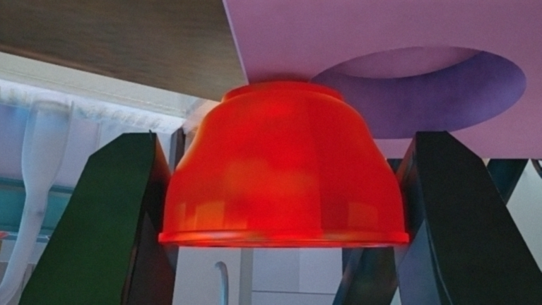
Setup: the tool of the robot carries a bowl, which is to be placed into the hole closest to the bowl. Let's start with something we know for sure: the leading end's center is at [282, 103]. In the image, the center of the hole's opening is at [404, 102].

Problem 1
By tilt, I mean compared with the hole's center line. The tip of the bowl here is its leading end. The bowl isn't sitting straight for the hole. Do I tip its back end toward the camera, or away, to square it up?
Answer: Toward

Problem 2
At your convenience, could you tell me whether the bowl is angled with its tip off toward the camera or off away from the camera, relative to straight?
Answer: Toward

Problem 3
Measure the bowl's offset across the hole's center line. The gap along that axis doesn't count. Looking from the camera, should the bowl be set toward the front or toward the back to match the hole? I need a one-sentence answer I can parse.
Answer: It should be set toward the back.

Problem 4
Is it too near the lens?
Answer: Yes

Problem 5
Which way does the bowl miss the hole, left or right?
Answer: left

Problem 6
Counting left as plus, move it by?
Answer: -24.9 mm
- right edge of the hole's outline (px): [520, 98]
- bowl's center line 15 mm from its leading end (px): [282, 175]
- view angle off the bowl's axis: 71°
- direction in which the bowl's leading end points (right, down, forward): [0.00, -0.98, 0.22]
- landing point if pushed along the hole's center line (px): [282, 97]
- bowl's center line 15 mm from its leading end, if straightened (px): [280, 174]
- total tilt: 6°
